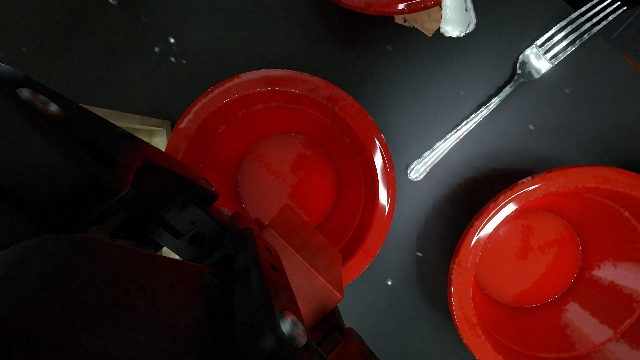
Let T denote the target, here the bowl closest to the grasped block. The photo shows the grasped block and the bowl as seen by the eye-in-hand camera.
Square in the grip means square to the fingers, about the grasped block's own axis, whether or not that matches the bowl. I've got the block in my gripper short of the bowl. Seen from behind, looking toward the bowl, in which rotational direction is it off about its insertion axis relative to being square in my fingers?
Counter-clockwise
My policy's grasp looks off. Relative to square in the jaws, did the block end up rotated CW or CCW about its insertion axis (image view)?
CCW
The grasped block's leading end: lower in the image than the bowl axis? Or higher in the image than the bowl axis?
lower
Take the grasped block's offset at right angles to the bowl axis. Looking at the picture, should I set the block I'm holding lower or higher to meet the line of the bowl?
higher
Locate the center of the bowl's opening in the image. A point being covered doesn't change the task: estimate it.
(274, 194)
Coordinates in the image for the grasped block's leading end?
(289, 253)
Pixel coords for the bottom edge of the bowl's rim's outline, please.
(276, 289)
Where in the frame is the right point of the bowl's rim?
(376, 195)
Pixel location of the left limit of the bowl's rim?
(176, 193)
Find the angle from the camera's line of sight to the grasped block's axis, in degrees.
25
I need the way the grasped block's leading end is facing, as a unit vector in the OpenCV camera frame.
[0.06, -0.12, 0.99]
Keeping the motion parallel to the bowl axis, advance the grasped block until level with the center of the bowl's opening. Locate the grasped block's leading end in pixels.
(297, 235)
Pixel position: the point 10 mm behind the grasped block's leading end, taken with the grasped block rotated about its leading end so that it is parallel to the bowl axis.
(286, 260)
